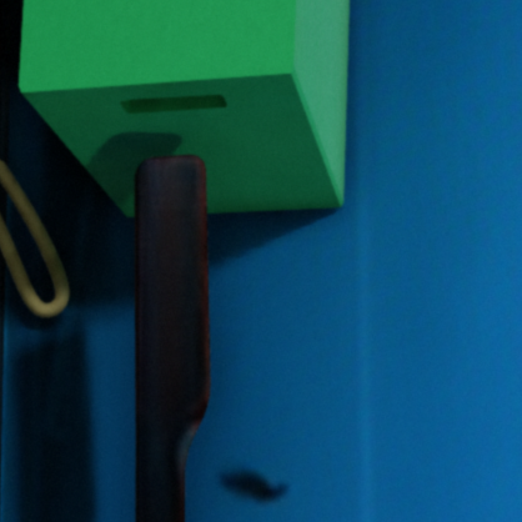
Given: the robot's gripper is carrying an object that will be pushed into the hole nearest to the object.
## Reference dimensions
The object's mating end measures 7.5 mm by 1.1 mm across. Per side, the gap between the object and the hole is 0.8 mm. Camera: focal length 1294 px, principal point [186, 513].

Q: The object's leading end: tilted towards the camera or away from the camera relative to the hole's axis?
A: towards
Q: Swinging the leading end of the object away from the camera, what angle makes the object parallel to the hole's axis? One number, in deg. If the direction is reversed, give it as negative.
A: 3
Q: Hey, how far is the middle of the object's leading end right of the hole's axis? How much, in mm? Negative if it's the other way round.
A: 0.2
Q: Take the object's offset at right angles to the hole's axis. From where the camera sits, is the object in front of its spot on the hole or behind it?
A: behind
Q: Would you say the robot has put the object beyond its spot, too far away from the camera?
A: Yes
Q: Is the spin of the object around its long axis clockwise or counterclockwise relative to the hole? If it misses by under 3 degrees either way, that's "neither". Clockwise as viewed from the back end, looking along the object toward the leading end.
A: clockwise
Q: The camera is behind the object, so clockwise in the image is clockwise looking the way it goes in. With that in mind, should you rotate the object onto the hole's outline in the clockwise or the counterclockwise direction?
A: Rotate it in the counterclockwise direction.
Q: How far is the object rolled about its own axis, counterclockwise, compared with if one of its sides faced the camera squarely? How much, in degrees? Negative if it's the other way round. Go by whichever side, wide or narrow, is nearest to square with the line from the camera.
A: -16
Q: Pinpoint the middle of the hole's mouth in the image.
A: [173, 103]
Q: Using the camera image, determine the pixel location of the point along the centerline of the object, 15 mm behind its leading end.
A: [166, 322]
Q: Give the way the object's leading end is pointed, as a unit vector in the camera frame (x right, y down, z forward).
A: [0.04, -1.00, 0.06]
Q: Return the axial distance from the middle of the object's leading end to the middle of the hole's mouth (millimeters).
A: 3.5 mm
